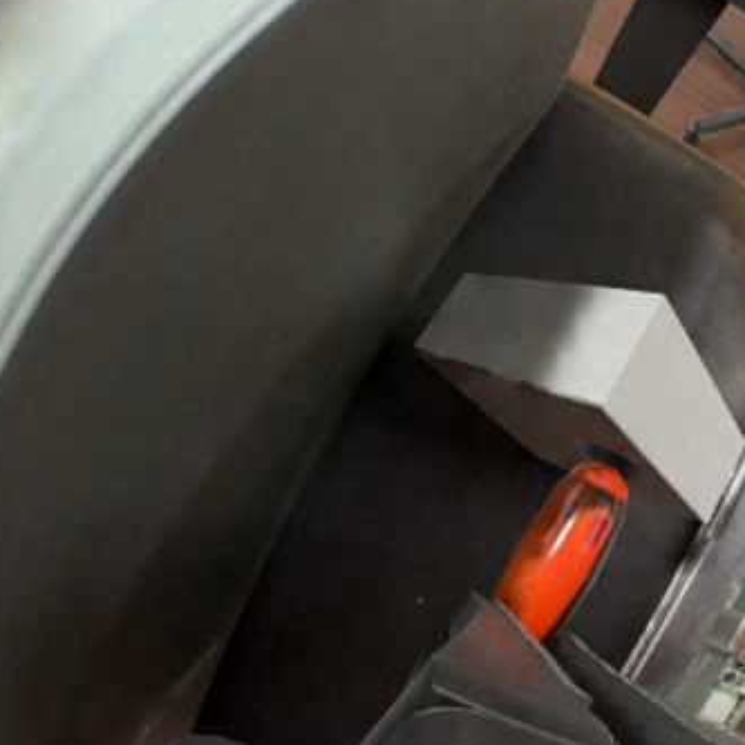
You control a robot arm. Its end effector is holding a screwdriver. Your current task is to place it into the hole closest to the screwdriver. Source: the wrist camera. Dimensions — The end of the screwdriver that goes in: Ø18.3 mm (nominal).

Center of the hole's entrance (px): (612, 462)
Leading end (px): (608, 468)
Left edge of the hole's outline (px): (575, 441)
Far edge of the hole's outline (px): (608, 469)
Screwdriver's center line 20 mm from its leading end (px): (567, 542)
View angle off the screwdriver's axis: 79°
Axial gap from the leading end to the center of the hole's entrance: 0.23 cm
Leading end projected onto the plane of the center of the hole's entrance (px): (613, 460)
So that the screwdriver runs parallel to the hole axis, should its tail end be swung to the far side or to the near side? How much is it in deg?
0°
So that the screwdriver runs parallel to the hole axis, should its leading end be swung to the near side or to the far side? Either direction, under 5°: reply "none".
none
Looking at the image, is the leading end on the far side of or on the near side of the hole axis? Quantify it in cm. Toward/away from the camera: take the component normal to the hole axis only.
Unclear from this view: probably between 0.50 cm to the near side and 0.60 cm to the far side. I'd look again from closer, or from another side.
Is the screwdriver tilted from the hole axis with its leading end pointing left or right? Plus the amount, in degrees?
0°
